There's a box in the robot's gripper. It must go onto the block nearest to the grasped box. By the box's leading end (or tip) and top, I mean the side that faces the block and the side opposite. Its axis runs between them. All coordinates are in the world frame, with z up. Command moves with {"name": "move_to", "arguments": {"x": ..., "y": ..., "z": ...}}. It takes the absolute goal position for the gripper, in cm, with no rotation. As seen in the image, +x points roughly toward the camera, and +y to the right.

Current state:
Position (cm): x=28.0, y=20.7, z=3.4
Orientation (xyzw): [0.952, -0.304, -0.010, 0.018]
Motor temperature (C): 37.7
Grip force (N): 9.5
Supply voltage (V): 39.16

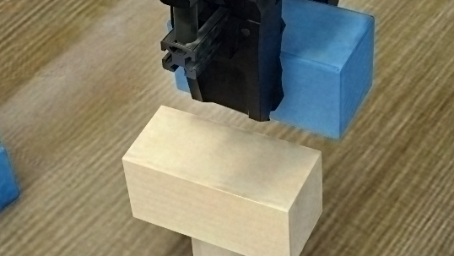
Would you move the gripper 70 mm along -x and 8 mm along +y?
{"name": "move_to", "arguments": {"x": 21.0, "y": 21.5, "z": 3.4}}
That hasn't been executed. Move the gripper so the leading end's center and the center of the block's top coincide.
{"name": "move_to", "arguments": {"x": 29.2, "y": 18.7, "z": 1.8}}
